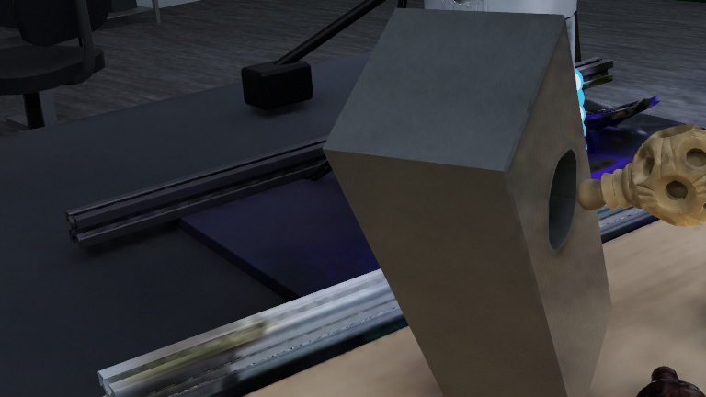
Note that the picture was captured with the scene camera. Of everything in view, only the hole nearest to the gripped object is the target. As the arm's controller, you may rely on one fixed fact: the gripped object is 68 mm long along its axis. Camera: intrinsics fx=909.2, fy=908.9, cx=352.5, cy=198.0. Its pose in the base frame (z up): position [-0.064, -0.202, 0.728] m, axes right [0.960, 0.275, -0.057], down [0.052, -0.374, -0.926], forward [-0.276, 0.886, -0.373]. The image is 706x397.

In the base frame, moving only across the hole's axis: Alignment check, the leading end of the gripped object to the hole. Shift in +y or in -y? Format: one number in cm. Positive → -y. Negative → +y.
0.25

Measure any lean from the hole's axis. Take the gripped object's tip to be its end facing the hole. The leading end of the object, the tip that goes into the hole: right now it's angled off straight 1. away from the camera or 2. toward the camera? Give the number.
1

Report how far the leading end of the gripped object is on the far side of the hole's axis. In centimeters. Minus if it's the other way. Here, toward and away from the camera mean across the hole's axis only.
0.24

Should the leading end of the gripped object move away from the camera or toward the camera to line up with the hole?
Toward

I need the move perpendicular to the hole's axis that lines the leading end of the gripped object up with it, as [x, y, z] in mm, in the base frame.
[-0.6, -2.5, 0.2]

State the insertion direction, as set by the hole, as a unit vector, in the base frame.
[-0.98, 0.21, 0.00]

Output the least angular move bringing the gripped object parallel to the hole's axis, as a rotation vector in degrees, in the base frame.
[5, 21, 2]
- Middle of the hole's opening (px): x=563, y=199
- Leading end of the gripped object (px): x=578, y=197
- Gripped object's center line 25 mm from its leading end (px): x=683, y=175
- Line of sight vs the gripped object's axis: 67.4 degrees
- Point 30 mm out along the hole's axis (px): x=697, y=217
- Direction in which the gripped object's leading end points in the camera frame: [-0.78, 0.20, 0.59]
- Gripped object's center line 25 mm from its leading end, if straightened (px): x=689, y=212
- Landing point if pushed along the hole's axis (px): x=566, y=196
